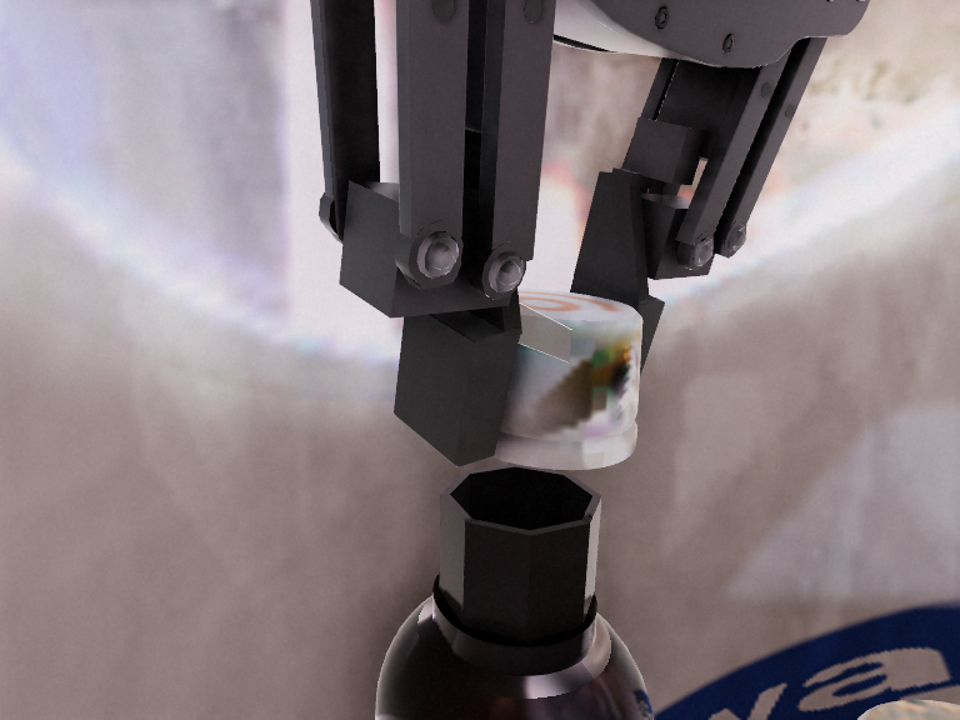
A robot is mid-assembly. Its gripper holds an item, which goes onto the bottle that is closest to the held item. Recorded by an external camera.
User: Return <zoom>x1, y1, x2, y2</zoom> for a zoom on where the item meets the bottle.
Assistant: <zoom>400, 310, 740, 650</zoom>
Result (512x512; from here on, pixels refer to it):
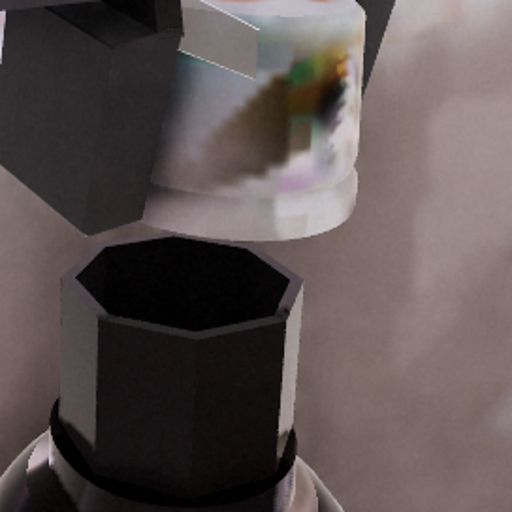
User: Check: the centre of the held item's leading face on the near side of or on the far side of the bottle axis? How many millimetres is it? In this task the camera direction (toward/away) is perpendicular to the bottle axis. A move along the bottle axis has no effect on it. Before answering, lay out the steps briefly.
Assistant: Lower end at (207,179), bottle at (184,278)
Gap along the axis ≈ 10.5 mm
Pushed straight on, it lands at (202,269)
Its miss has a component of 10.2 px to the far side
Scale that way ≈ 3.86 px/mm
Offset = 10.2 / 3.86 = 2.6 mm
So: Far side, 2.6 mm
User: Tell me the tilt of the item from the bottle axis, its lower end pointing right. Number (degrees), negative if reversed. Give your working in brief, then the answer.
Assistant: Lower end at (207,179)
10 mm back along its center line: (215,91)
If it were straight, that would be at (211,90)
The difference has a component of 3.9 px right
At about 9.45 px/mm, that's 3.9 / 9.45 = 0.4 mm
Its tail end leans asin(0.4 / 10) = 2° that way, so its lower end points left
So: -2
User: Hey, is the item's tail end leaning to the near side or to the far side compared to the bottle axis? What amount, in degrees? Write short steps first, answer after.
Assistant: If it were straight, the item would be seen about 71° from end-on
It's seen about 69° from end-on
Its tail end leans 71 - 69 = 2° to the near side, so its lower end points to the far side
So: Near side, 2 degrees
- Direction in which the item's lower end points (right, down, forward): [-0.06, 0.96, 0.26]
